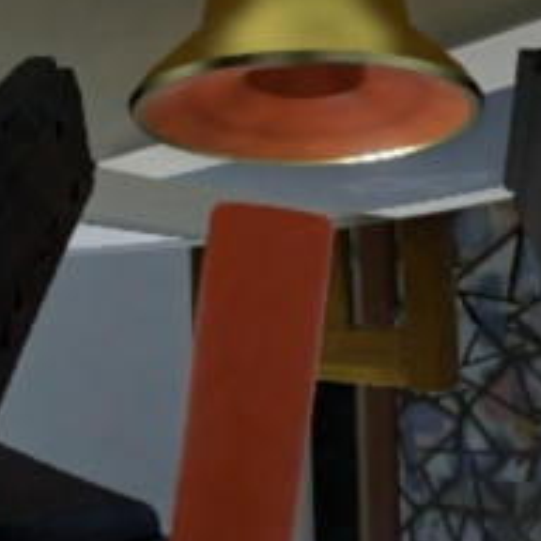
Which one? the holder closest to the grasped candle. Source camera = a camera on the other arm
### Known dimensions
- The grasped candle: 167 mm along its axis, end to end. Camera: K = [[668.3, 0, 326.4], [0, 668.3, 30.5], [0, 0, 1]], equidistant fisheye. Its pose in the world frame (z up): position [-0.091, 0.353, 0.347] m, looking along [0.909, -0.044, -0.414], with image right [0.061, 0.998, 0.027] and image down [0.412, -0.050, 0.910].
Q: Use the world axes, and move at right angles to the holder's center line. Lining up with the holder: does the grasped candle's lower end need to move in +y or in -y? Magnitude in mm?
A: +y, 3.1 mm

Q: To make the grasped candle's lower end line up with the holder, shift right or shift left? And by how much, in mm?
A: Right, 3.3 mm

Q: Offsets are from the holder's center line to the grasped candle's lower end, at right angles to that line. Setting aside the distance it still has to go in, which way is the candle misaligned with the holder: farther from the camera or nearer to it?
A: Nearer

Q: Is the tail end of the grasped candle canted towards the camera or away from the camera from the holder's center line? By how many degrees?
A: Away, 4 deg

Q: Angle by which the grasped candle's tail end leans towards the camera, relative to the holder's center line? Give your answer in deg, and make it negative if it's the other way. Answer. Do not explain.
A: -4

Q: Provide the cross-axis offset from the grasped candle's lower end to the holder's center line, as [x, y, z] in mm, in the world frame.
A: [1.9, 3.1, 0.0]

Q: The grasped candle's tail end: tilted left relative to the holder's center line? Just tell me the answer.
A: Yes

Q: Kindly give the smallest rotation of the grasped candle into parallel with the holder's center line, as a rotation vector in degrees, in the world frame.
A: [-9, -3, 0]

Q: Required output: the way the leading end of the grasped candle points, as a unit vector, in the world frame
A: [-0.06, 0.15, -0.99]

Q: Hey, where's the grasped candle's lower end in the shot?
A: [273, 211]

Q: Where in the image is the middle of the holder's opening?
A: [307, 126]

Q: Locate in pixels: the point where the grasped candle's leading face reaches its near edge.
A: [271, 205]

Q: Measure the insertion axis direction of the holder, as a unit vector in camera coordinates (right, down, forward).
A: [-0.03, -0.91, 0.41]

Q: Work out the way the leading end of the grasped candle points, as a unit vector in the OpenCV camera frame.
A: [0.12, -0.93, 0.35]

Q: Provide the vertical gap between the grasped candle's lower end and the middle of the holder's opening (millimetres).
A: 8.7 mm

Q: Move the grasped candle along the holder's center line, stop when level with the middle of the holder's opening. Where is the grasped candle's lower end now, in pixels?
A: [273, 121]

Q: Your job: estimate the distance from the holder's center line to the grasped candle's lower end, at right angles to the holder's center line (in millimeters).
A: 3.6 mm
